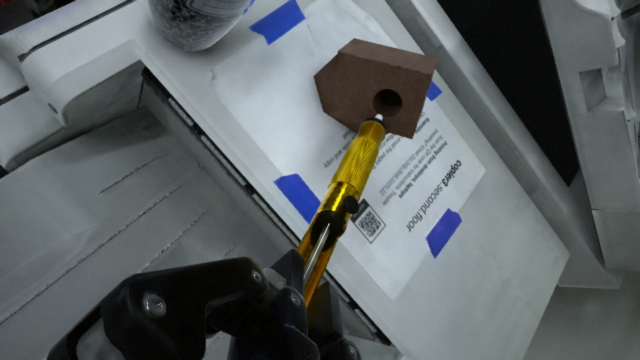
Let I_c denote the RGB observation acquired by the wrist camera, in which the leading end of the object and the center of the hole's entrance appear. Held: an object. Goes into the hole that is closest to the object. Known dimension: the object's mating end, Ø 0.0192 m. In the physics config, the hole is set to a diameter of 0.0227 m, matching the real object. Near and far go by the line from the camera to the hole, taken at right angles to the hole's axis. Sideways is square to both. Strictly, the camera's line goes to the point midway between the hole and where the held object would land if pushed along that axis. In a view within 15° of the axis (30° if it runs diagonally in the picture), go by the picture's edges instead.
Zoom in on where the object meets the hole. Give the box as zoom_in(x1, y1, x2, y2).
zoom_in(320, 80, 430, 190)
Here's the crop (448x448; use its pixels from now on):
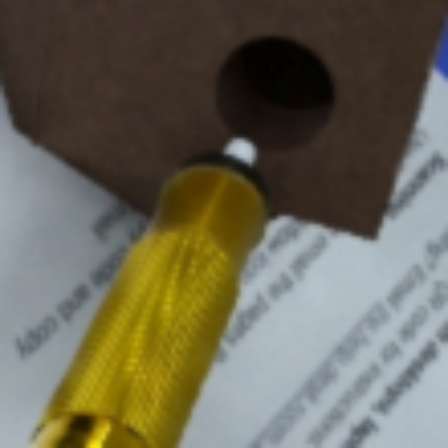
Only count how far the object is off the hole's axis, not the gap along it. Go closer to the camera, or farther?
Closer.
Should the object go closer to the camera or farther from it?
Closer
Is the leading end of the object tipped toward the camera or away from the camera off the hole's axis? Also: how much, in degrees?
6 degrees toward
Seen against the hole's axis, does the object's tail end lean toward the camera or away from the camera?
Away
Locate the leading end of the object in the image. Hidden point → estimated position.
[241, 151]
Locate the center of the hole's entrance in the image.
[273, 95]
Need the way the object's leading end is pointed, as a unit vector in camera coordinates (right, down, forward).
[0.33, -0.59, 0.74]
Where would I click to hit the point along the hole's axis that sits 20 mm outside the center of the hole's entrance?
[251, 133]
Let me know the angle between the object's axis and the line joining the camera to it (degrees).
31
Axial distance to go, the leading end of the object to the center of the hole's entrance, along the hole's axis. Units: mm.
9.8 mm
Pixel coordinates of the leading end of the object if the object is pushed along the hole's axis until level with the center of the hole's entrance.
[252, 132]
